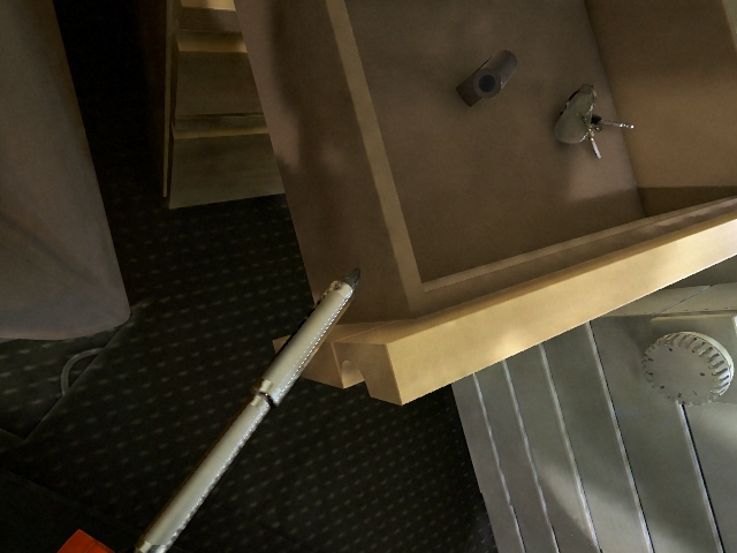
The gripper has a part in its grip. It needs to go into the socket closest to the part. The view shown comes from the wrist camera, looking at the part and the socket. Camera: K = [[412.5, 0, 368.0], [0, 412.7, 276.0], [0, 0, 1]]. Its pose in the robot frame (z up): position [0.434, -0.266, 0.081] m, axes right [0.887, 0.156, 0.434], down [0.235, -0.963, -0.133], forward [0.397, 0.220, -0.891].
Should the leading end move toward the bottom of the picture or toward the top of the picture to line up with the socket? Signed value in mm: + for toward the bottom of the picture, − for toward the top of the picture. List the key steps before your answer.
Leading end at x=359, y=268, socket at x=487, y=83
Gap along the axis ≈ 160.5 mm
Pushed straight in, it lands at x=491, y=100
Its miss has a component of 15.8 px toward the bottom of the picture
Scale that way ≈ 1.72 px/mm
Offset = 15.8 / 1.72 = 9.2 mm
So: -9.2
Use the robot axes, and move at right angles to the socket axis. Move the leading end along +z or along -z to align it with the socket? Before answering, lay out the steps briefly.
Move right ≈ -4.9 mm, along [0.73, -0.28, 0.62]
Move toward the bottom of the picture ≈ -9.2 mm, along [0.45, -0.49, -0.75]
z: -4.9 × 0.62 + -9.2 × -0.75 = 3.9 mm
So: +z
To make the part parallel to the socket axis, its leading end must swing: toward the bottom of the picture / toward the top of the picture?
Up
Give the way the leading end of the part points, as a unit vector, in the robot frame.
[0.50, 0.81, -0.31]
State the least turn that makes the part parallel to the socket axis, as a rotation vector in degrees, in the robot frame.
[4, -2, 0]
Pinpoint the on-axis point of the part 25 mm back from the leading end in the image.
x=325, y=314
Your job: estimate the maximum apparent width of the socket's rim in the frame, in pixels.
18
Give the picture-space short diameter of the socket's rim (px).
17
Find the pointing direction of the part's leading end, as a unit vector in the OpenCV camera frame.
[0.44, -0.62, 0.65]
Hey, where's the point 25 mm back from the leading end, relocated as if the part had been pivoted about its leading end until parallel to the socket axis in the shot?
x=322, y=315
